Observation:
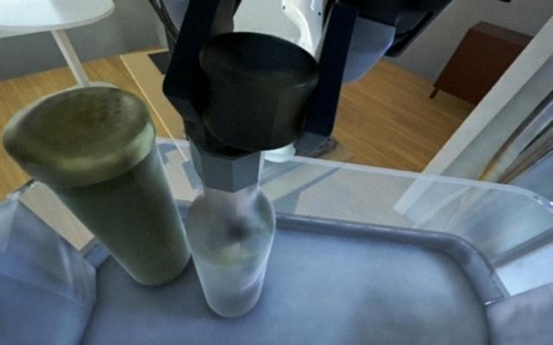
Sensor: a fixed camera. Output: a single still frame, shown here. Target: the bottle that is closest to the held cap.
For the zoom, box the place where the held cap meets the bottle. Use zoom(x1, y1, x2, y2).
zoom(150, 30, 380, 260)
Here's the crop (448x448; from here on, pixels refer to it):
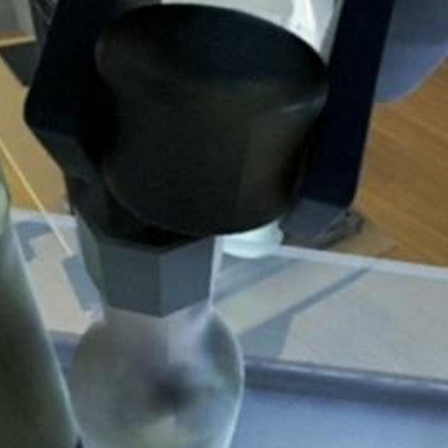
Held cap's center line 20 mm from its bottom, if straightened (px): (212, 45)
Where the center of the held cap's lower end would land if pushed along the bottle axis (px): (201, 202)
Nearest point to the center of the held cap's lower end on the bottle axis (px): (152, 167)
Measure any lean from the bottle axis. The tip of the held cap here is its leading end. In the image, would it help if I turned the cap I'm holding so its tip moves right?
Yes
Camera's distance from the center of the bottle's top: 8.3 cm
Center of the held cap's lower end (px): (203, 171)
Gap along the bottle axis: 6.5 mm
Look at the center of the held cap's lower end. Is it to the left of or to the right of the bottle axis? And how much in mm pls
Right, 8.0 mm
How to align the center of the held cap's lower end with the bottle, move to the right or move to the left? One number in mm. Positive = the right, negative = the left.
-8.0
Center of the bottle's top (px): (153, 199)
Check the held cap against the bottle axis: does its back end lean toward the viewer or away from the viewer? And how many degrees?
Away, 0.2°
